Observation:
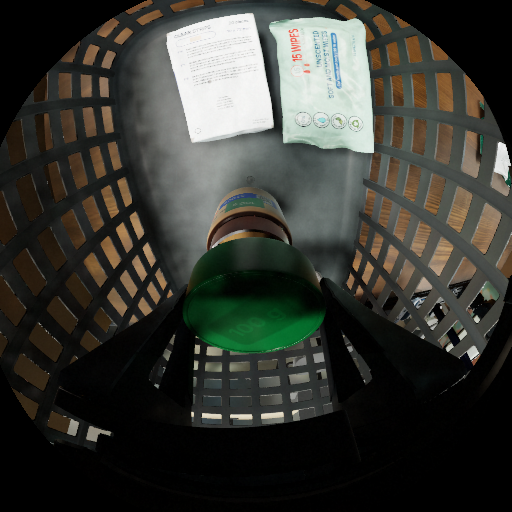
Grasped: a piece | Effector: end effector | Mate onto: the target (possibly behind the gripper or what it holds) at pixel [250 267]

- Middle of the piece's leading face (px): [253, 291]
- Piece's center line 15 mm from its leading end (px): [254, 314]
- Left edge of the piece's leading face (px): [192, 292]
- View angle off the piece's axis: 47°
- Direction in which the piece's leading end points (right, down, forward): [-0.03, -0.60, 0.80]
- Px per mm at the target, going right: 1.5
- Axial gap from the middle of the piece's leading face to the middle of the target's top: 29.7 mm
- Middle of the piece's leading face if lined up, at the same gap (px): [251, 302]
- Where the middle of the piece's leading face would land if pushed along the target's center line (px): [252, 257]

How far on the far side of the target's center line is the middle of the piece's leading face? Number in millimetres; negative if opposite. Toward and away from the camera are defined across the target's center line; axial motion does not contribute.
-8.5
